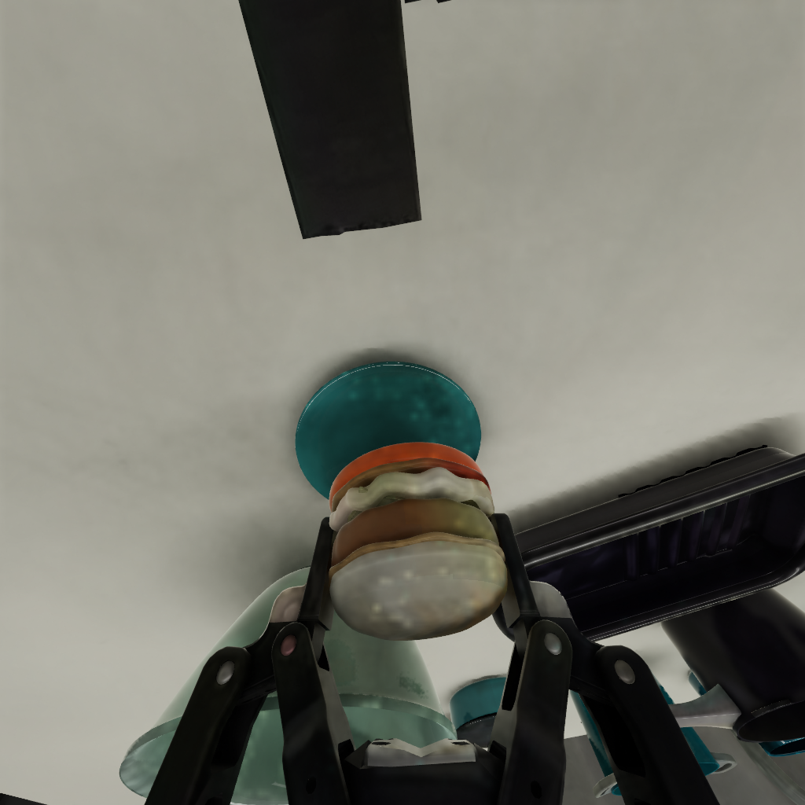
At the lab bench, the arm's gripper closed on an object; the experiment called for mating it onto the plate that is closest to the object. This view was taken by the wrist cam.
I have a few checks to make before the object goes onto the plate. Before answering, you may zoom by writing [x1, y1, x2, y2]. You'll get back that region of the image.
[180, 250, 640, 710]
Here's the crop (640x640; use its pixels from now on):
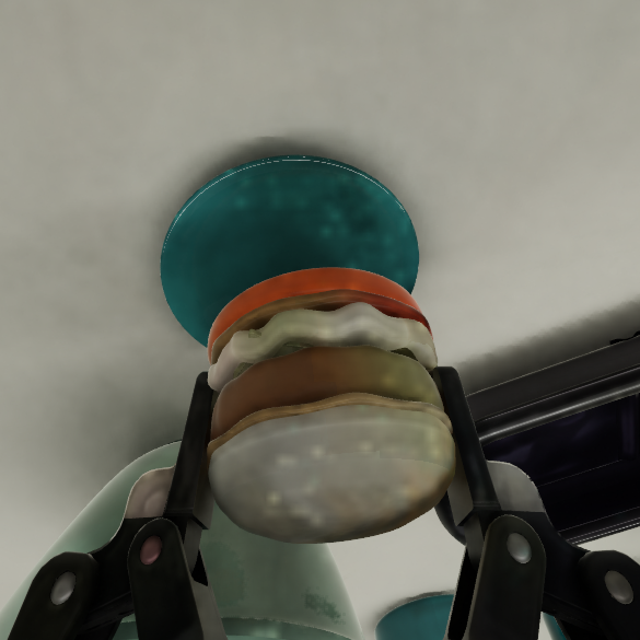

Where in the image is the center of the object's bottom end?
[315, 330]

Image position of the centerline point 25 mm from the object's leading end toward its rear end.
[324, 398]

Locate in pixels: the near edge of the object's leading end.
[310, 264]

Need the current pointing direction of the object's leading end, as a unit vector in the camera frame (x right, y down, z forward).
[-0.10, -0.65, 0.75]

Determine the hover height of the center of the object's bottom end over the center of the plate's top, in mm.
15.9

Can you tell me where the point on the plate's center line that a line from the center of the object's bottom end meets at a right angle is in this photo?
[295, 306]

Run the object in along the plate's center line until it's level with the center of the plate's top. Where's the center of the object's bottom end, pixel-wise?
[312, 302]

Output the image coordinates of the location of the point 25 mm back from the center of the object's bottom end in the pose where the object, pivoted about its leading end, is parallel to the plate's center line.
[323, 388]

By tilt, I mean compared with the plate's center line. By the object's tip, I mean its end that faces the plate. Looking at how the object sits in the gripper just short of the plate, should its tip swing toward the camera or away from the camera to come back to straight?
Its tip should swing 14° away from the camera.

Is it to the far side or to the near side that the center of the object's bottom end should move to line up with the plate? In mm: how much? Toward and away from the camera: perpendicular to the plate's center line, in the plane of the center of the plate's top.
12.6 mm to the near side

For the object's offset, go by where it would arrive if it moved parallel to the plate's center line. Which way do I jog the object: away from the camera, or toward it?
toward
